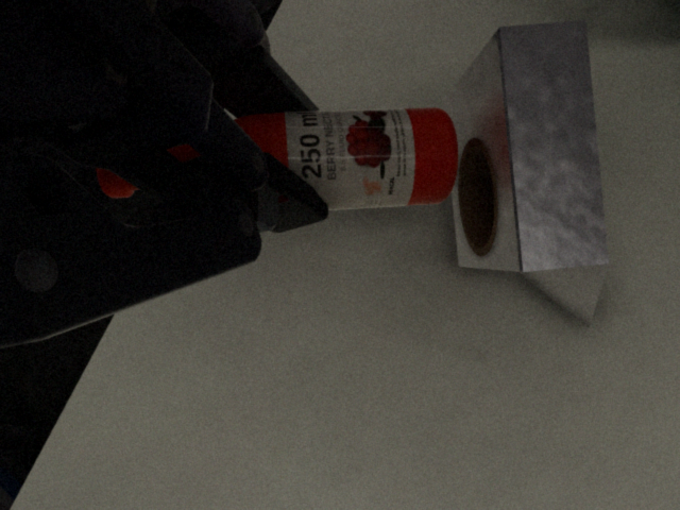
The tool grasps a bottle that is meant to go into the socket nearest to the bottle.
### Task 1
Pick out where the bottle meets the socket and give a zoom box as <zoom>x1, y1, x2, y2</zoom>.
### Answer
<zoom>250, 0, 560, 310</zoom>
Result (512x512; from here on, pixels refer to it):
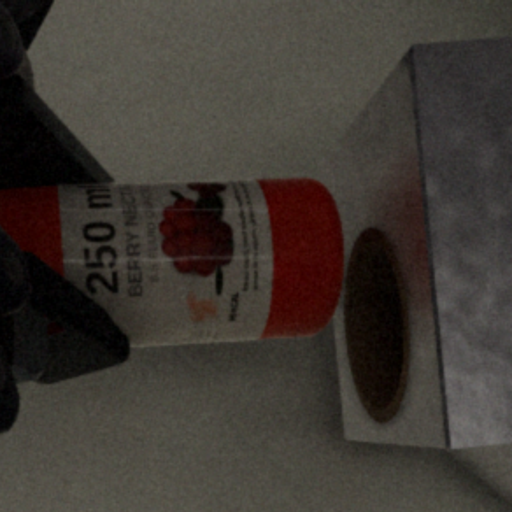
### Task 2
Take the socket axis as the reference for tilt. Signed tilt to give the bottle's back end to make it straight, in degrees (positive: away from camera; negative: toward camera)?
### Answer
+5°
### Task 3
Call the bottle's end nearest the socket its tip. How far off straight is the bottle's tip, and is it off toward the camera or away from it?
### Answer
5°, away from the camera
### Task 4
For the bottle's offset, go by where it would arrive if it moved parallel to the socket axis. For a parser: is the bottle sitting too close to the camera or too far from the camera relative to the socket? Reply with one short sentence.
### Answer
It is too far from the camera.
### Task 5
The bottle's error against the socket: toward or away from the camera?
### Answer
Away
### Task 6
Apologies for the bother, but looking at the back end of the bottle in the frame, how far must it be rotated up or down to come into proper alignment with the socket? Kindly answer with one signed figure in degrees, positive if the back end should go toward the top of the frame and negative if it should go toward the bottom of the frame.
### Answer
-2°
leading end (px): (321, 257)
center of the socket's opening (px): (373, 326)
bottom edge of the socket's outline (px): (377, 408)
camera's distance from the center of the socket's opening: 16.7 cm
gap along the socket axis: 8.3 mm
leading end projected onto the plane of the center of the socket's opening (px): (361, 254)
